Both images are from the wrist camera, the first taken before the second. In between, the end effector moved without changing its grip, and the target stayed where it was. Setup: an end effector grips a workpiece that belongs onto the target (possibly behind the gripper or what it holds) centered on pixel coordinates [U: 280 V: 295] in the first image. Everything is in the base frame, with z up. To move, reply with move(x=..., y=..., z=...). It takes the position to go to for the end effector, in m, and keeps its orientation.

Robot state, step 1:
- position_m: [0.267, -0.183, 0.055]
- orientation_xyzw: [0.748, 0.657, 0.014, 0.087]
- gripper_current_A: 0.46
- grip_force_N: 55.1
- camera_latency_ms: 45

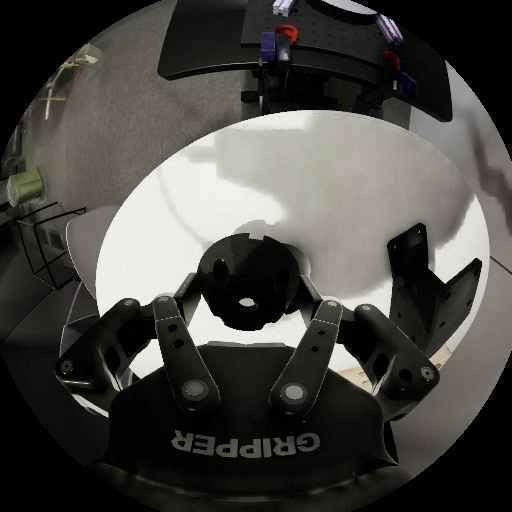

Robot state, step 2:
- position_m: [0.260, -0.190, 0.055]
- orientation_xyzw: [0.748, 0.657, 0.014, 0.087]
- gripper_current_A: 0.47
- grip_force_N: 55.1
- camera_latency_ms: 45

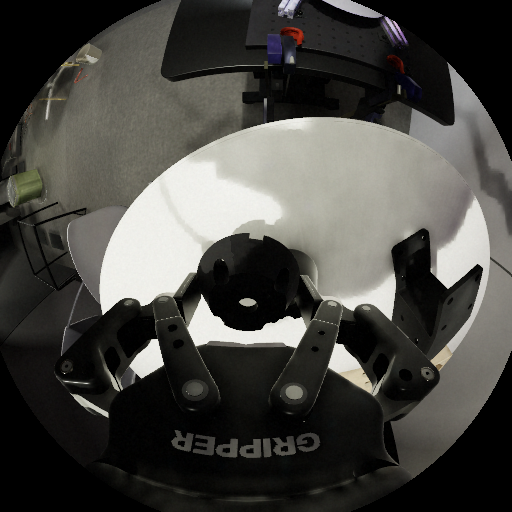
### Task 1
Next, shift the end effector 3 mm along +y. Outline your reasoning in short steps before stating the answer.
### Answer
Now at [0.260, -0.190, 0.055]
Move by [0.000, 0.003, 0.000]
x: 0.260 + 0.000 = 0.260
y: -0.190 + 0.003 = -0.187
z: 0.055 + 0.000 = 0.055
=> move(x=0.260, y=-0.187, z=0.055)
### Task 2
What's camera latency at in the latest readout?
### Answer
45 ms
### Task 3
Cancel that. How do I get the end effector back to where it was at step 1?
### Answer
move(x=0.267, y=-0.183, z=0.055)
